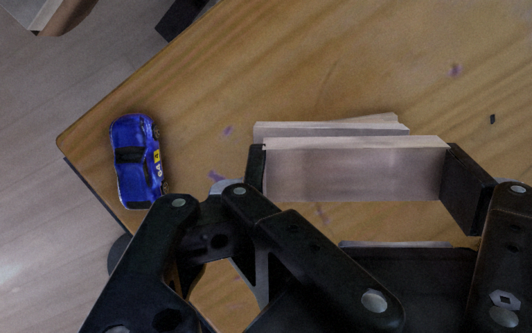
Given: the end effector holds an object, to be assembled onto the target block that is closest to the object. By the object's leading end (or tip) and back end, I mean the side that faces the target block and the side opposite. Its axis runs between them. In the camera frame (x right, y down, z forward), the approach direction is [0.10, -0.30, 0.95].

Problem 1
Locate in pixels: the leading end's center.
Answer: (347, 162)
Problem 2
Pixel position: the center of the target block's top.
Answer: (328, 152)
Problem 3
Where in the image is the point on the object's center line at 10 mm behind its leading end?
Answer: (351, 171)
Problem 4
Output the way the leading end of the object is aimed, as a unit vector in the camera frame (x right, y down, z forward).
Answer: [0.02, -0.40, 0.92]
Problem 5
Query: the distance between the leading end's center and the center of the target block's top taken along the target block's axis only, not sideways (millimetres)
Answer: 16.9
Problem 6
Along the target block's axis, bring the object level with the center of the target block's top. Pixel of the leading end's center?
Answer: (343, 152)
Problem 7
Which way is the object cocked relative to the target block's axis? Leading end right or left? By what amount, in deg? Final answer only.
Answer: 2 degrees left
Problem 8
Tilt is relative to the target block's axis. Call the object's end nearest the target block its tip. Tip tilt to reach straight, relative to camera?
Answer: 7° away from the camera.
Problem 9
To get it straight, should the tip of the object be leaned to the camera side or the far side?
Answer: Lean it 7° to the far side.
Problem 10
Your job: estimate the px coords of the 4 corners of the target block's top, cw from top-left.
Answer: (251, 126), (410, 128), (405, 178), (252, 174)
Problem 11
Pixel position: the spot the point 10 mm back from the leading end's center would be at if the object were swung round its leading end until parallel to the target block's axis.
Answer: (349, 168)
